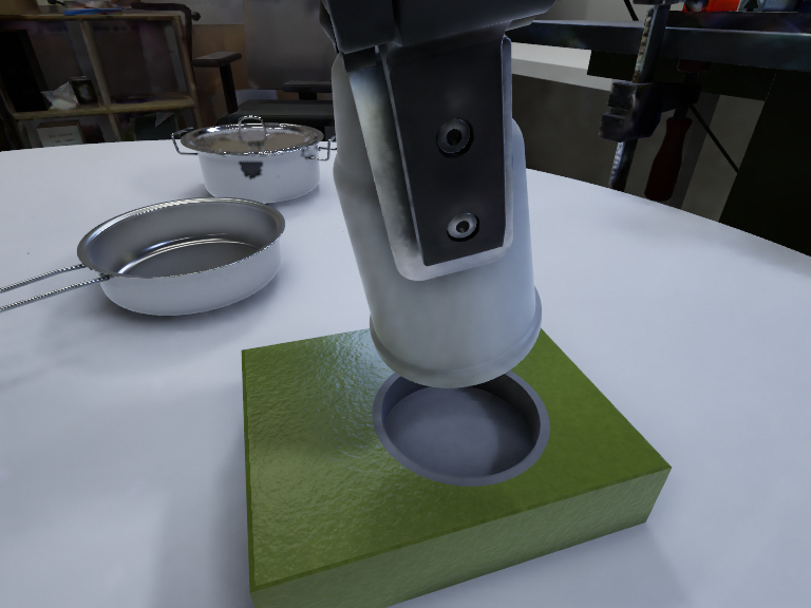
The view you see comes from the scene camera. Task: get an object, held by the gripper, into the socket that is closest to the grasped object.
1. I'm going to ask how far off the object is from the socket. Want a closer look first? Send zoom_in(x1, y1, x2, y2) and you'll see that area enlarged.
zoom_in(250, 218, 640, 608)
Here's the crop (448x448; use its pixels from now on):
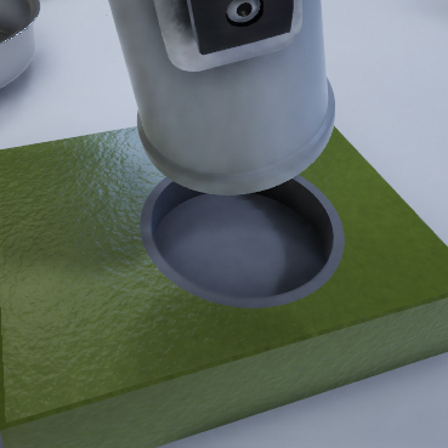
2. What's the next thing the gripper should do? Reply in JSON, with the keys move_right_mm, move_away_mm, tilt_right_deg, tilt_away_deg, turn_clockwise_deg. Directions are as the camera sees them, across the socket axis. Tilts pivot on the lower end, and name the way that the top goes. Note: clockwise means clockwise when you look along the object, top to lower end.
{"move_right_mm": 3.8, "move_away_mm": -3.5, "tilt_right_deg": 10, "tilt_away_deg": 13, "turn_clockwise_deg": 0}
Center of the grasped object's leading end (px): (234, 117)
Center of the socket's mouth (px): (240, 221)
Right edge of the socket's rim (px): (333, 232)
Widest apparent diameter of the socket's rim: 184 px
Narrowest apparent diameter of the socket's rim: 132 px
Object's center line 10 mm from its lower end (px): (229, 87)
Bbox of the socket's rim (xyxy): [150, 163, 333, 297]
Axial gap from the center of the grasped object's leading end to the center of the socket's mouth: 30 mm
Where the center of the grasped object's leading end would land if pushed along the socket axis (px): (227, 210)
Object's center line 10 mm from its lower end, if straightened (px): (237, 81)
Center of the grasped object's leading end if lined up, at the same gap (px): (250, 127)
